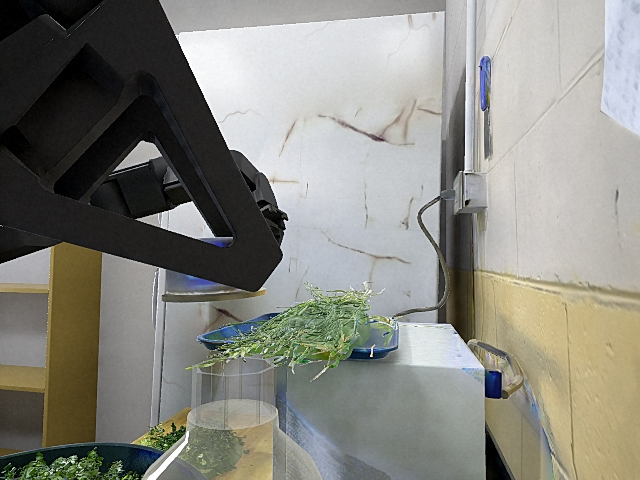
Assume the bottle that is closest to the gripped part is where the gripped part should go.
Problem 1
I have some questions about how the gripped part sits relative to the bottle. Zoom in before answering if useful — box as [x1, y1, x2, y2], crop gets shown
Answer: [120, 210, 320, 410]
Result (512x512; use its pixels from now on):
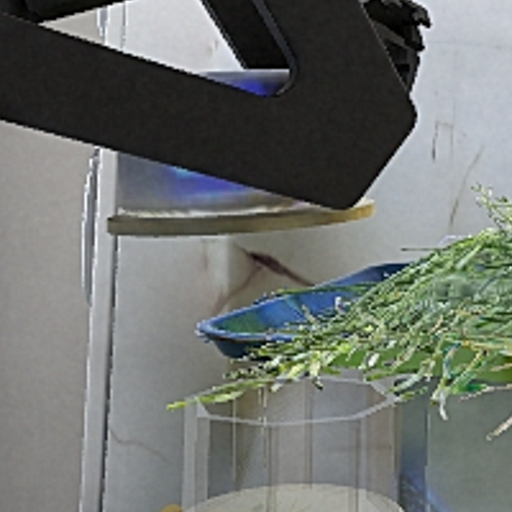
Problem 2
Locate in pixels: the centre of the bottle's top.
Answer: (293, 398)
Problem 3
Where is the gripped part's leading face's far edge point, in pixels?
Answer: (247, 210)
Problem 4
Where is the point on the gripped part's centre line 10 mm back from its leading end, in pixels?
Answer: (240, 141)
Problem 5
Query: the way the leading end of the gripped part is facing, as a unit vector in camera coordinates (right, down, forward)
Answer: [0.05, 1.00, -0.03]
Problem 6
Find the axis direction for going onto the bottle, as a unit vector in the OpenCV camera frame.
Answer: [-0.01, 1.00, -0.05]
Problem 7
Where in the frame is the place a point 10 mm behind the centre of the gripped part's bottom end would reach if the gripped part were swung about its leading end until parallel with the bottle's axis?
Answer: (246, 141)
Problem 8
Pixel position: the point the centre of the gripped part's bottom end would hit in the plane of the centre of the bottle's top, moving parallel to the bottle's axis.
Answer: (240, 386)
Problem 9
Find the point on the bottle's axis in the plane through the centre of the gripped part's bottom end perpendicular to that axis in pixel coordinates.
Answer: (296, 225)
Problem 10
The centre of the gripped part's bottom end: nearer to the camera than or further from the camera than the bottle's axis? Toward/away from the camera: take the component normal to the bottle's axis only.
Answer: further
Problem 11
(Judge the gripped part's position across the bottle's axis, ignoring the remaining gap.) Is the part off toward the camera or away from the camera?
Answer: away from the camera
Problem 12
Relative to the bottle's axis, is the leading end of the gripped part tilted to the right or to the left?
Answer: right
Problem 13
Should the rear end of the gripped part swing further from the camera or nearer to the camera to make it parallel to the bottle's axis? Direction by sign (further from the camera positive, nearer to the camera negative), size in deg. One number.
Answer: 0
